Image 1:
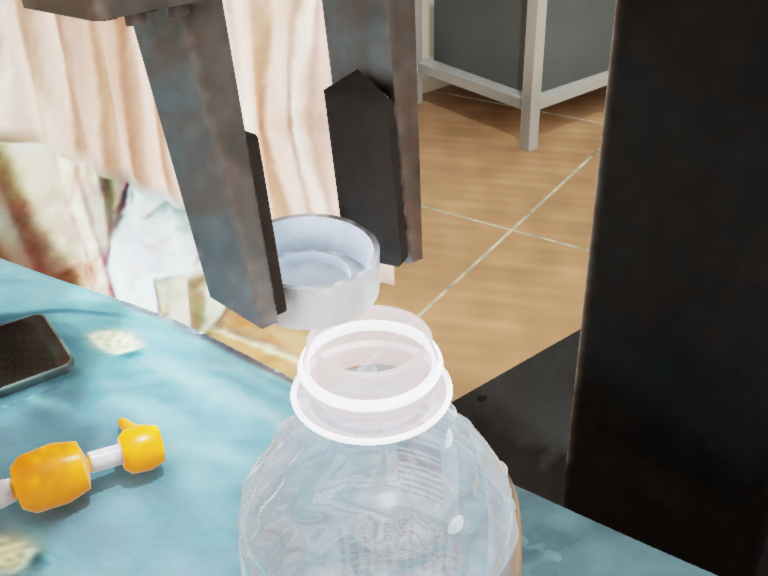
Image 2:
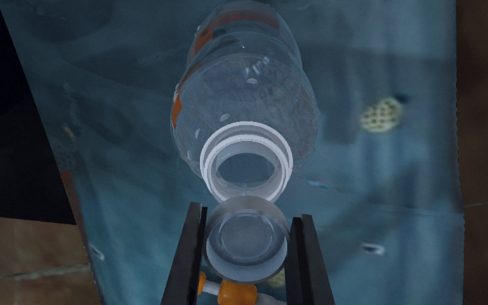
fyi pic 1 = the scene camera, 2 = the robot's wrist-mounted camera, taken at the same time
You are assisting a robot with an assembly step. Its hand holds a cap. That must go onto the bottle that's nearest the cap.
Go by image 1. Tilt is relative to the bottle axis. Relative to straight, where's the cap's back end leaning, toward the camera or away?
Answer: It's leaning toward the camera.

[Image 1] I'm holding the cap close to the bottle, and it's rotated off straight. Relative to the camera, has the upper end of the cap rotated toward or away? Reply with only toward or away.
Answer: toward

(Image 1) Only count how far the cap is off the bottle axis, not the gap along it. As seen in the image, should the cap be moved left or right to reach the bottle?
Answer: Right

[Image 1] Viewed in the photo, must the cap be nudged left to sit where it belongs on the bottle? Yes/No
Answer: No

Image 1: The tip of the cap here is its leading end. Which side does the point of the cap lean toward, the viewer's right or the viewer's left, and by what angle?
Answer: The viewer's left, 2°

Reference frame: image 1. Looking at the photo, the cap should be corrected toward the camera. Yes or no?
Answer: Yes

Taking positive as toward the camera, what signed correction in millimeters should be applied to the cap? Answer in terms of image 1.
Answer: +15.2 mm
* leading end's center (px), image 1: (310, 290)
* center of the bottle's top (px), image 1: (369, 339)
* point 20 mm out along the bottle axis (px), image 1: (366, 266)
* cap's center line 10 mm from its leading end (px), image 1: (309, 256)
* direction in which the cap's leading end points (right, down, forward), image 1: [-0.02, 0.82, 0.57]
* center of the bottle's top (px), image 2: (246, 181)
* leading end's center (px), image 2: (246, 231)
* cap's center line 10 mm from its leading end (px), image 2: (246, 245)
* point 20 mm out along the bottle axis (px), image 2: (247, 209)
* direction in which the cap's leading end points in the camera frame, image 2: [0.00, -0.37, 0.93]
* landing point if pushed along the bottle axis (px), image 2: (246, 224)
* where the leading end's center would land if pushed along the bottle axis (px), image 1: (311, 308)
